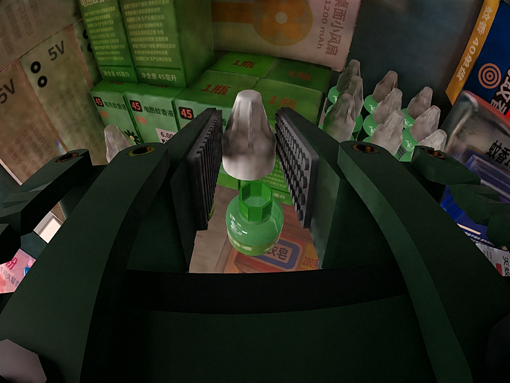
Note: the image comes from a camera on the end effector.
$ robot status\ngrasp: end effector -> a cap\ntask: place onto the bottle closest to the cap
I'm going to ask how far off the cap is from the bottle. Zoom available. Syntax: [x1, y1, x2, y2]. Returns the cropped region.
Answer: [160, 40, 360, 240]
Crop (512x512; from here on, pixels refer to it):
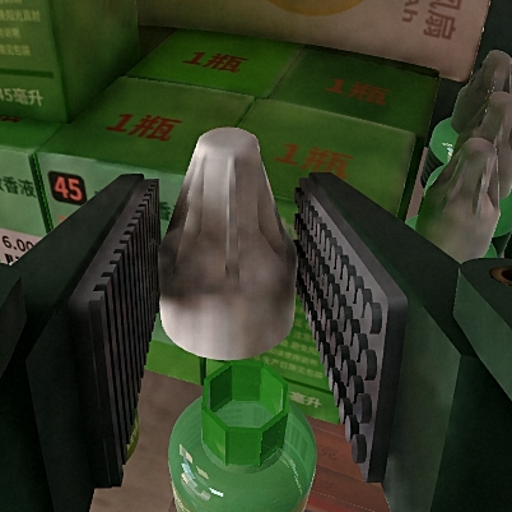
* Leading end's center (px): (227, 312)
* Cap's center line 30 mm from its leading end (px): (227, 184)
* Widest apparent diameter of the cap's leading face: 132 px
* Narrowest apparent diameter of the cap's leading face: 89 px
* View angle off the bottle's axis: 34 degrees
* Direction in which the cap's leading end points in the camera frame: [-0.02, 0.66, 0.75]
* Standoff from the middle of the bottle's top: 0.0258 m
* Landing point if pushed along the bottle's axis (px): (226, 385)

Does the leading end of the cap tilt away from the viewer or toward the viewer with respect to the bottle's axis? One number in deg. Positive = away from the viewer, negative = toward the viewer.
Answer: -6

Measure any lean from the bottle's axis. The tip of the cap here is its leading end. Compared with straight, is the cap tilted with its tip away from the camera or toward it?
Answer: It's tilted with its tip toward the camera.

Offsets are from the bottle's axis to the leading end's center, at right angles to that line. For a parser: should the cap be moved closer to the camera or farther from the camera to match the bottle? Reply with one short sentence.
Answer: It should be moved closer to the camera.

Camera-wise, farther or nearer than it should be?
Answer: Farther

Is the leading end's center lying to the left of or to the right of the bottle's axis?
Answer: Left

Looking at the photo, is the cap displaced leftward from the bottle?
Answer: Yes
